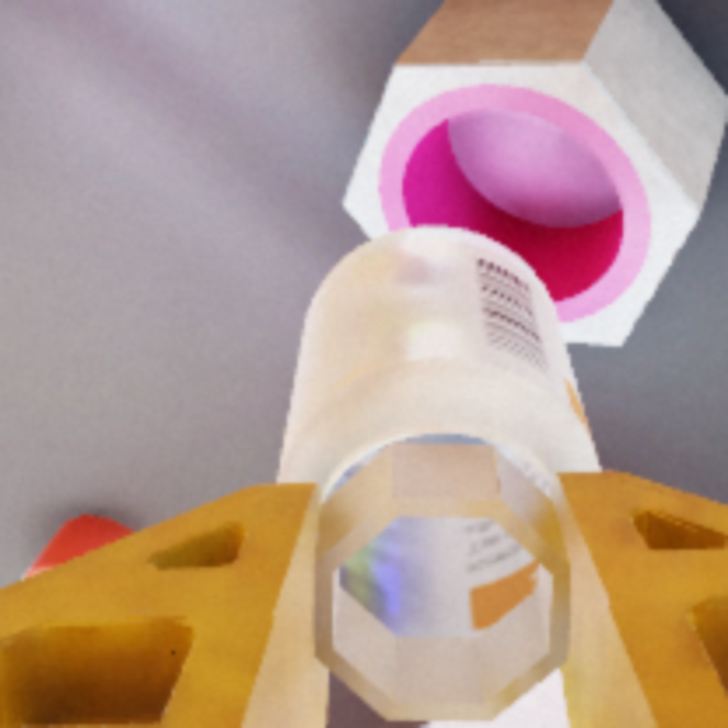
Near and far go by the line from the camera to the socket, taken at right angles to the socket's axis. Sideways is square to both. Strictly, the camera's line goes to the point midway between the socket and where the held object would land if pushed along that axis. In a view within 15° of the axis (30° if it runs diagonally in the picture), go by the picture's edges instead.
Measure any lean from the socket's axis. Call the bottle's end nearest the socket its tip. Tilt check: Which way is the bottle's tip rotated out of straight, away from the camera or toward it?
The tip is rotated 21° away from the camera.
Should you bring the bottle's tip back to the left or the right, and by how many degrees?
The right, 13°
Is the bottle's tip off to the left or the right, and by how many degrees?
The left, 13°
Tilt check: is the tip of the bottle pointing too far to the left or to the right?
left
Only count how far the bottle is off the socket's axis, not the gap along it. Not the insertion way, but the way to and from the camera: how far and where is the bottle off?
2.4 mm too close to the camera
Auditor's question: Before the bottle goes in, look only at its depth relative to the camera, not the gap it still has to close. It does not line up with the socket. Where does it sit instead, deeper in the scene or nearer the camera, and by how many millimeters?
Nearer the camera, 2.4 mm
